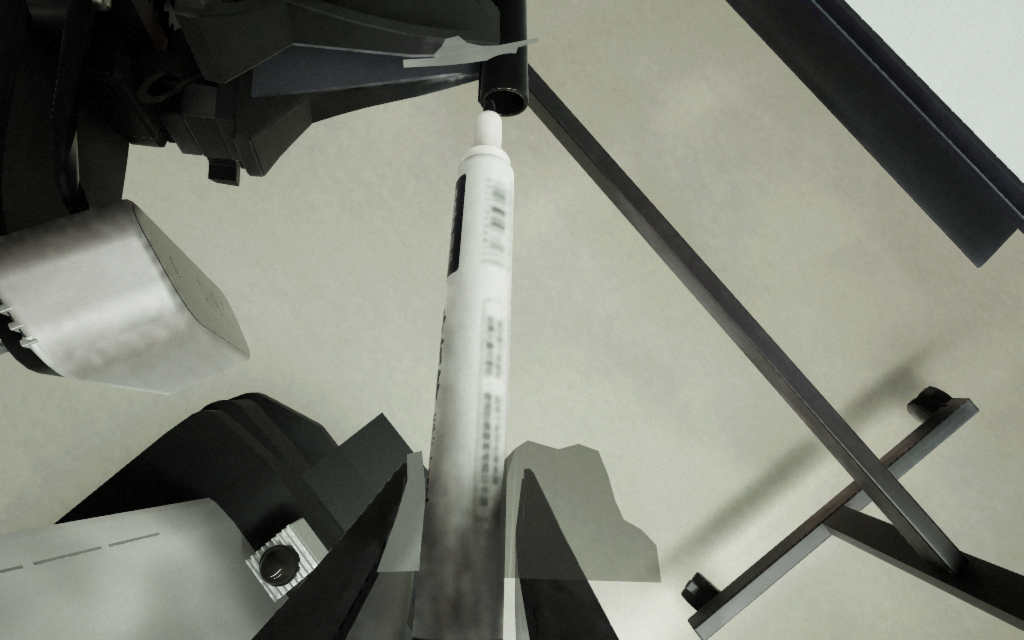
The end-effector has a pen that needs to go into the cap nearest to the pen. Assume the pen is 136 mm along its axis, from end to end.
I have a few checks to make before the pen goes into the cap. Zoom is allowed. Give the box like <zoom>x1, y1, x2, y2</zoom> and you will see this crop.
<zoom>440, 20, 600, 180</zoom>
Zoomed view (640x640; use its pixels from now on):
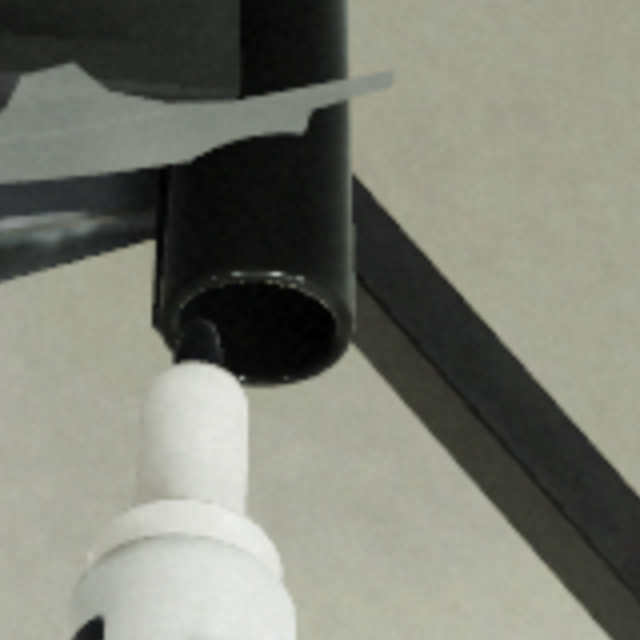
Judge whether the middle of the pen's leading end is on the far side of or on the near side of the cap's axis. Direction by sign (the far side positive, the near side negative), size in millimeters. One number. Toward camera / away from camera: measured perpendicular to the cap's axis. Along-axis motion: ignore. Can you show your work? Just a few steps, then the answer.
Leading end at (200, 324), cap at (256, 333)
Gap along the axis ≈ 2.3 mm
Pushed straight in, it lands at (201, 294)
Its miss has a component of 36.4 px to the near side
Scale that way ≈ 8.31 px/mm
Offset = 36.4 / 8.31 = 4.4 mm
Final answer: -4.4
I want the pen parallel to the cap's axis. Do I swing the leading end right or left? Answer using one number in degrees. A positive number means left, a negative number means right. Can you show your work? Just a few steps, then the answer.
Leading end at (200, 324)
20 mm back along its center line: (187, 537)
If it were straight, that would be at (191, 585)
The difference has a component of 4.2 px left
At about 14.75 px/mm, that's 4.2 / 14.75 = 0.3 mm
Its rear end leans asin(0.3 / 20) = 1° that way, so its leading end points right
Final answer: 1
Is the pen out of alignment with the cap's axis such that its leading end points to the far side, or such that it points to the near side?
far side
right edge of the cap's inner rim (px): (336, 337)
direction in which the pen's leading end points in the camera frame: [0.02, -0.90, 0.44]
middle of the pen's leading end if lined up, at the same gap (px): (255, 362)
